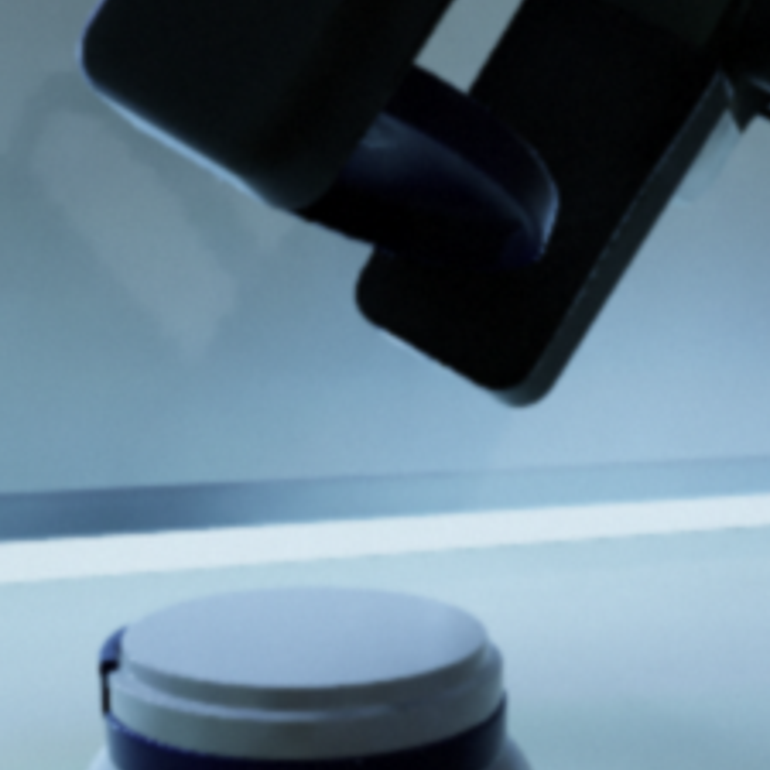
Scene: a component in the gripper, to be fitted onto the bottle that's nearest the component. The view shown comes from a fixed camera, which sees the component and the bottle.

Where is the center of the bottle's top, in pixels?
(307, 629)
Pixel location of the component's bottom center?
(323, 170)
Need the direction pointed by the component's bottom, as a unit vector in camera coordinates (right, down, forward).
[-0.34, 0.94, -0.02]
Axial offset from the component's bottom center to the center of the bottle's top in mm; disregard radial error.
41.8 mm
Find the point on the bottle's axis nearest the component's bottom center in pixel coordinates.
(299, 170)
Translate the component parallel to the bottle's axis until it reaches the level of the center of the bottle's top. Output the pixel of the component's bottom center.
(329, 639)
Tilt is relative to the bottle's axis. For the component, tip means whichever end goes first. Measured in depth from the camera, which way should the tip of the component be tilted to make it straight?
Away from the camera
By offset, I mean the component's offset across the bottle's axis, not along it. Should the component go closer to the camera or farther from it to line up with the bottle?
Farther
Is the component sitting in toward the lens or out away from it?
in
